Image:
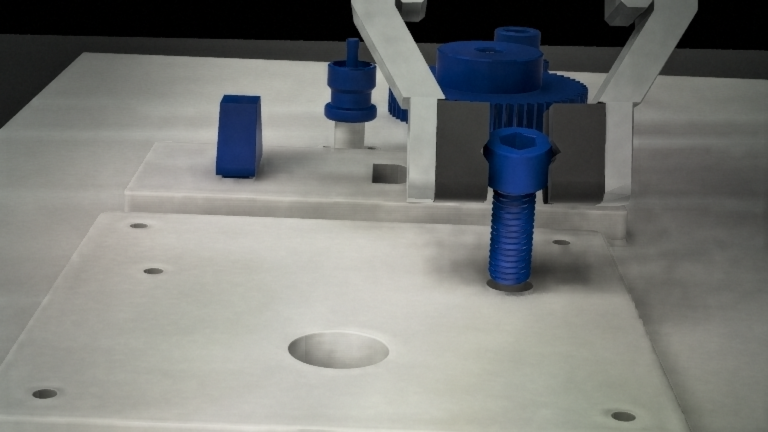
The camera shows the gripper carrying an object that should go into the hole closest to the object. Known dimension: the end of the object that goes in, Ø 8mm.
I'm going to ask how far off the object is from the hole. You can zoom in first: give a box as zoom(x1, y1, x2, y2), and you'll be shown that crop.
zoom(360, 70, 640, 350)
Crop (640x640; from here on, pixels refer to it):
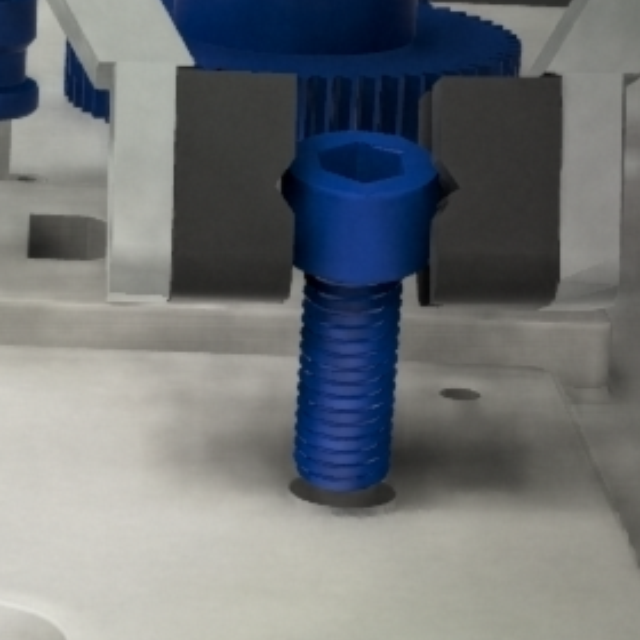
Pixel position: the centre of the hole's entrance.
(342, 489)
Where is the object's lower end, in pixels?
(341, 466)
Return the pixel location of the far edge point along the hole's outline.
(343, 472)
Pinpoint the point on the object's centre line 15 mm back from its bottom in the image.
(351, 307)
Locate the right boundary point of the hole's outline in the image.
(395, 492)
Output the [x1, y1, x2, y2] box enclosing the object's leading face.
[292, 442, 390, 491]
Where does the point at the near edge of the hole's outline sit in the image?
(341, 506)
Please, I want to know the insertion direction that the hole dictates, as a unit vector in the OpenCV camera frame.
[-0.04, 0.96, 0.28]
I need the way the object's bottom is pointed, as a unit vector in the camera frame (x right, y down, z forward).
[-0.02, 0.88, 0.47]
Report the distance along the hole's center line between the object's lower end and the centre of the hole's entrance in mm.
3.6 mm
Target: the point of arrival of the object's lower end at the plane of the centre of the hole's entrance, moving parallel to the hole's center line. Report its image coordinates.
(338, 507)
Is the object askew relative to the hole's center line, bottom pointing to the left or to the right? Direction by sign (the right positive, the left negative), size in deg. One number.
0
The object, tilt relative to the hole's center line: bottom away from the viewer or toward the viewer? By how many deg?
away, 11°
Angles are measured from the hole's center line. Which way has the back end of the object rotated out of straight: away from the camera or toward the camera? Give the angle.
Toward the camera, 11°
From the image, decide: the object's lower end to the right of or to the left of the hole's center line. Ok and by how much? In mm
left, 0.3 mm
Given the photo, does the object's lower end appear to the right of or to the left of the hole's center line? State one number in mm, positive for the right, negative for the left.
-0.3
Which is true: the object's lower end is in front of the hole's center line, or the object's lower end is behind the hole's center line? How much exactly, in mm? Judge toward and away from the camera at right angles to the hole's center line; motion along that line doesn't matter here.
in front, 4.8 mm
